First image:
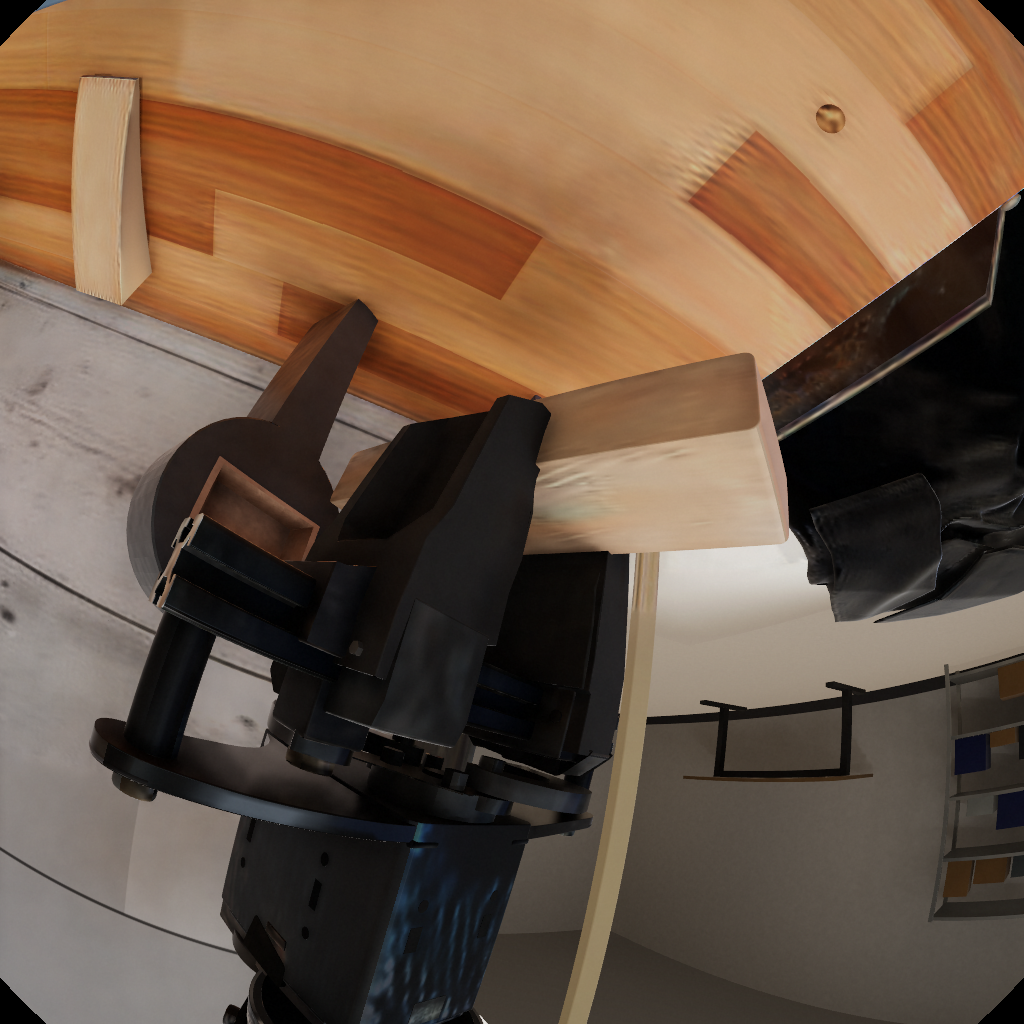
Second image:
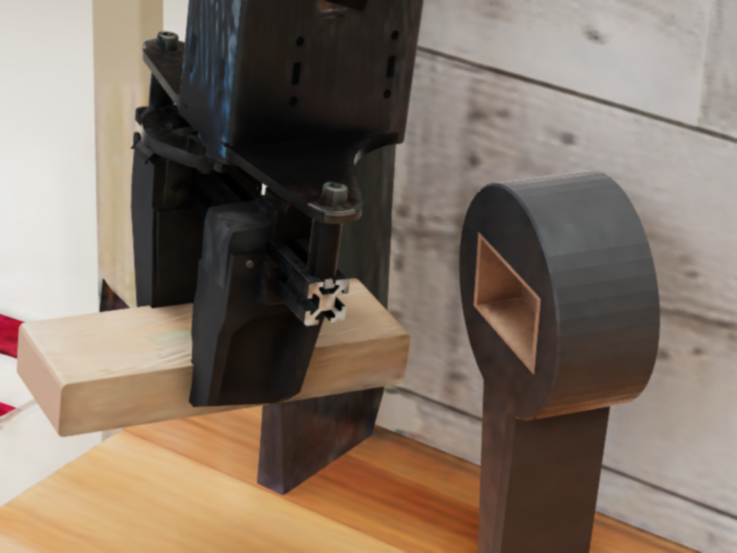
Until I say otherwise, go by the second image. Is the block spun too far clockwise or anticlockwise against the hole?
clockwise
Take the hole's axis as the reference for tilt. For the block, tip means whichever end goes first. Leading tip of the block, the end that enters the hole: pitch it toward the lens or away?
Toward the lens
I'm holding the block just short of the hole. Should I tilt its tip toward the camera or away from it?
Toward the camera.
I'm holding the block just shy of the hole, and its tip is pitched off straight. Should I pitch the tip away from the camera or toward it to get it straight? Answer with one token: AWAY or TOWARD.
TOWARD
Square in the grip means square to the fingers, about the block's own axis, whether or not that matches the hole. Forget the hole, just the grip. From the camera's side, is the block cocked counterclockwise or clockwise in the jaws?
clockwise
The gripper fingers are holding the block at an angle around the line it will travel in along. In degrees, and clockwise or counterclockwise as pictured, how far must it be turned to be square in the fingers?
2.0 degrees, counterclockwise
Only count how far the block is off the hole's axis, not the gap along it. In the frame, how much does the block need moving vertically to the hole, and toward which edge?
2.0 mm, toward the top edge
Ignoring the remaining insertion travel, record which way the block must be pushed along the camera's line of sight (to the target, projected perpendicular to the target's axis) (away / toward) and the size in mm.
Toward, 22.4 mm
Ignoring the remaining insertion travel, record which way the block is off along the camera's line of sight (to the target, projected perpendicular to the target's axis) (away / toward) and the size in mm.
Away, 22.4 mm
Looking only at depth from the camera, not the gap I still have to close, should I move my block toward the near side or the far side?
Toward the near side.
